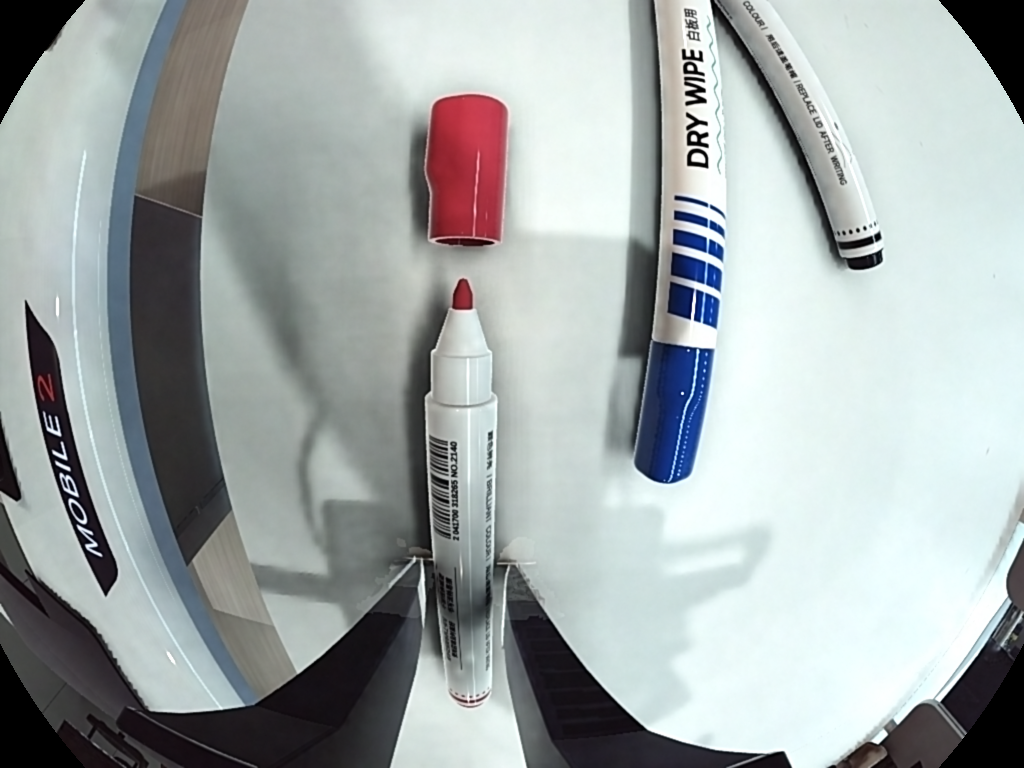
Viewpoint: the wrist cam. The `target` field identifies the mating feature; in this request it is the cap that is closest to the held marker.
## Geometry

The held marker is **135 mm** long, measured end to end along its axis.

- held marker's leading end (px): (463, 278)
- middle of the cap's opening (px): (465, 241)
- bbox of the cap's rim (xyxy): [434, 237, 494, 245]
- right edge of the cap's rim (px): (495, 243)
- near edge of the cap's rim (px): (465, 237)
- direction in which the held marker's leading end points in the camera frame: [0.04, -0.96, -0.27]

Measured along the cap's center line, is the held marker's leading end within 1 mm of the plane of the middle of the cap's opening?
no
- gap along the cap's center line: 7.7 mm
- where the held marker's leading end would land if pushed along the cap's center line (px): (465, 238)
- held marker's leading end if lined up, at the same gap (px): (463, 279)

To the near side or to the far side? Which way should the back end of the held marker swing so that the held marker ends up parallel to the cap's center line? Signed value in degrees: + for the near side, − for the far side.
3

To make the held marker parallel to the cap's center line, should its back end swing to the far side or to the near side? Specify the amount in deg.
near side, 3 deg

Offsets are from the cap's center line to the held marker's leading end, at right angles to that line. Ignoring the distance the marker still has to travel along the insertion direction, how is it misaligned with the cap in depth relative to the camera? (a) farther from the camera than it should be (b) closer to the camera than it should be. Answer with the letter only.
b

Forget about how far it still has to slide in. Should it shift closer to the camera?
No

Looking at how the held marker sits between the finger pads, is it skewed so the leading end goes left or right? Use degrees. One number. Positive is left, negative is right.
-1

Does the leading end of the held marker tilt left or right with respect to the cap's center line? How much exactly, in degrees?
left, 1 deg

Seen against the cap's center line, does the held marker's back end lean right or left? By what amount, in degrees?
right, 1 deg
